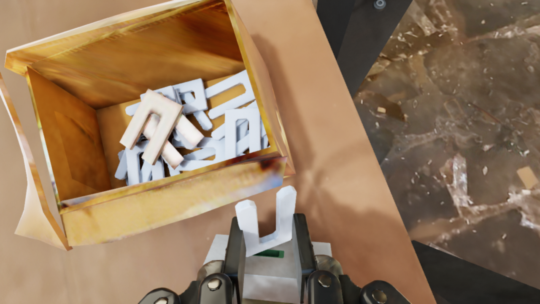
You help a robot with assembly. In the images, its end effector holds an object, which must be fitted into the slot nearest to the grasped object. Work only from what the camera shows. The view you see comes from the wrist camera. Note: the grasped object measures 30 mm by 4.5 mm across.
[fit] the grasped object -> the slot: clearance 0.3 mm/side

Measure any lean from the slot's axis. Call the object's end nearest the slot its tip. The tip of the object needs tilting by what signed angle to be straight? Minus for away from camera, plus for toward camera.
+19°
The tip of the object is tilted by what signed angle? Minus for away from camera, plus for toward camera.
-19°
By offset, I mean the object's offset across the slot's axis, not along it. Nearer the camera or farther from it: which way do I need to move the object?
Farther from it.
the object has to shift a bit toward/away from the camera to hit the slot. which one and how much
away, 10.9 mm
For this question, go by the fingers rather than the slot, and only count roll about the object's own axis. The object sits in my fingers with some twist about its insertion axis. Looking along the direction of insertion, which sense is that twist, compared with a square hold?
Counterclockwise
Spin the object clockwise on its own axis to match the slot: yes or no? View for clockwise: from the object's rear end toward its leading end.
Yes
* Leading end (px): (268, 245)
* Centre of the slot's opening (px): (256, 252)
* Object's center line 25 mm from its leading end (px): (267, 224)
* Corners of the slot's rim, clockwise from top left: (235, 247), (279, 251), (278, 257), (233, 253)
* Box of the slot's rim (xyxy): [233, 247, 279, 257]
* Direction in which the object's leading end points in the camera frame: [0.01, 0.72, 0.70]
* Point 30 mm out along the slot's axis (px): (254, 216)
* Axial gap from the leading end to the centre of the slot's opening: 0.0168 m
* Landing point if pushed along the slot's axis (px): (268, 265)
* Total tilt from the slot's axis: 19°
